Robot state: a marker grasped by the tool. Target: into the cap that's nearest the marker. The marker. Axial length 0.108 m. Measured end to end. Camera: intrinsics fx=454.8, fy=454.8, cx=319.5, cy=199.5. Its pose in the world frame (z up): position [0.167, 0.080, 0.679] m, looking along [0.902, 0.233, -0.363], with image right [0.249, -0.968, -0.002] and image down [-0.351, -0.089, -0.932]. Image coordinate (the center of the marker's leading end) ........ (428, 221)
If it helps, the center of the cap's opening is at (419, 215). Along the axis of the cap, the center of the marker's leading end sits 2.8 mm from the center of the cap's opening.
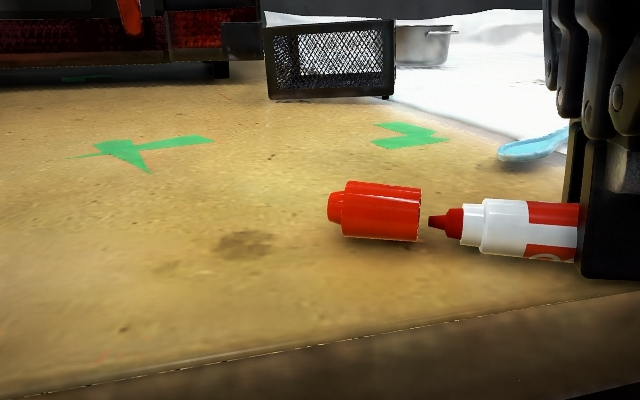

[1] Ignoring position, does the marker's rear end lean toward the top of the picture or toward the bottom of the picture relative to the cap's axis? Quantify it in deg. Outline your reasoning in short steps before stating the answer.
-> Leading end at (428, 221)
30 mm back along its center line: (532, 229)
If it were straight, that would be at (532, 231)
The difference has a component of 1.4 px toward the top of the picture
At about 3.39 px/mm, that's 1.4 / 3.39 = 0.4 mm
Its rear end leans asin(0.4 / 30) = 1° that way, so its leading end points toward the bottom of the picture
=> Up, 1°
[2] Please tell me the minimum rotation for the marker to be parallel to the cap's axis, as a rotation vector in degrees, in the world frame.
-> [1, 0, 0]
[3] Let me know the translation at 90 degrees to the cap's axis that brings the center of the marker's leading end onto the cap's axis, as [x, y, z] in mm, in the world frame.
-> [-0.5, 0.0, 2.0]
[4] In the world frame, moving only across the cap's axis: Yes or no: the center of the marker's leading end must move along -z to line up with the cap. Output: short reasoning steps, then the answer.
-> Move toward the bottom of the picture ≈ -1.6 mm, along [-0.39, 0.00, -0.92]
Move to the far side ≈ -1.2 mm, along [0.92, 0.00, -0.39]
z: -1.6 × -0.92 + -1.2 × -0.39 = 1.9 mm
=> No
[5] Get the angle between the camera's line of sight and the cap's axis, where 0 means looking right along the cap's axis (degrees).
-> 89°
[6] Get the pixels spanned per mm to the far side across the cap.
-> 0.1
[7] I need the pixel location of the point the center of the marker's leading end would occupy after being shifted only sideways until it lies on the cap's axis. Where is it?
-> (428, 216)
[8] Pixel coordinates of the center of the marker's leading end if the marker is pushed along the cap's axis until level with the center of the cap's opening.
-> (418, 220)
